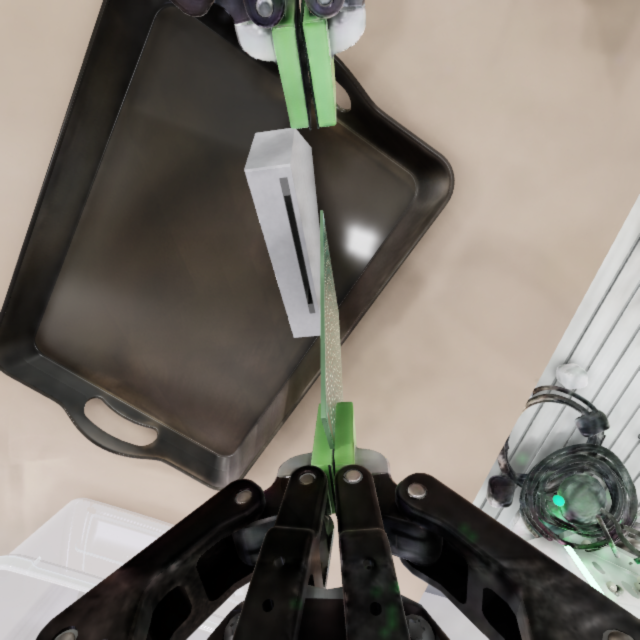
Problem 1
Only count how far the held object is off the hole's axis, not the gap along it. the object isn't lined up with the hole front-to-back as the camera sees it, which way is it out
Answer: back, away from the camera
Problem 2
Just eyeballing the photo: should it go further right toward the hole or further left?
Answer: It should go further left.
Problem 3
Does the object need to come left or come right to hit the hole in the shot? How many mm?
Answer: Left, 18.6 mm
